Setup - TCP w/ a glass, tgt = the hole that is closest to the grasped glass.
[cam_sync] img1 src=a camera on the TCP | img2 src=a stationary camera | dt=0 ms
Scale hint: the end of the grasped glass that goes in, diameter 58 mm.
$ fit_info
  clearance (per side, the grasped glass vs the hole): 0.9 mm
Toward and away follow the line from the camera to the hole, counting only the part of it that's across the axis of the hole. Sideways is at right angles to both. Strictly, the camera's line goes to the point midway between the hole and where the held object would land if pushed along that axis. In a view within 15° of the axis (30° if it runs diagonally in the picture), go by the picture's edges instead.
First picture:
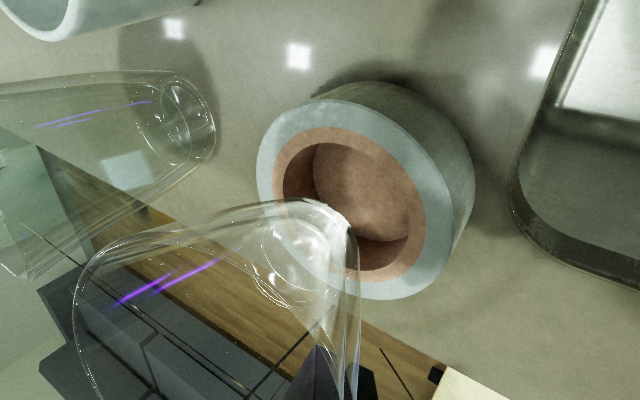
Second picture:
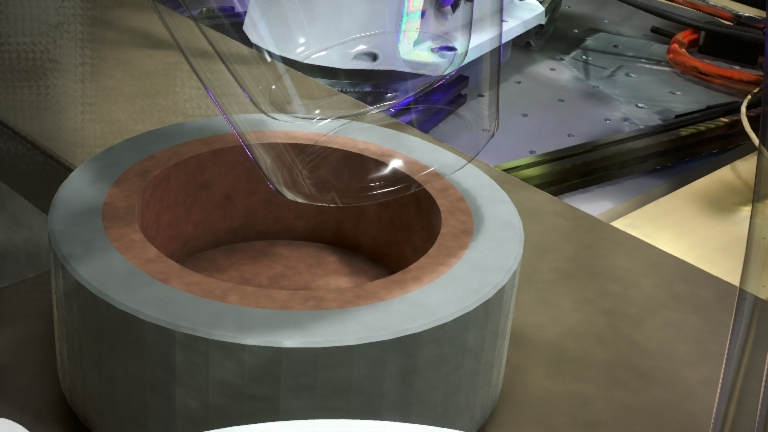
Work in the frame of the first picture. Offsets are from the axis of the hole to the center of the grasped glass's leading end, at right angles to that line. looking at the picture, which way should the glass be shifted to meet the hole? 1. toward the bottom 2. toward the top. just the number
2
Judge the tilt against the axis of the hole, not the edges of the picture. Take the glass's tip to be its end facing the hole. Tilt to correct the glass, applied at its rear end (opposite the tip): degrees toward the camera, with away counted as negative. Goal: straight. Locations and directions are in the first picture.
-17.6°
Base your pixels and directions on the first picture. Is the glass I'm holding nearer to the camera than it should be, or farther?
It's farther than it should be.
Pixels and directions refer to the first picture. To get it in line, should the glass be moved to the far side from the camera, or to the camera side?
To the camera side, 18 mm.
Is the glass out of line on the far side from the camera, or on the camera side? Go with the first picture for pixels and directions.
On the far side from the camera, 18 mm.
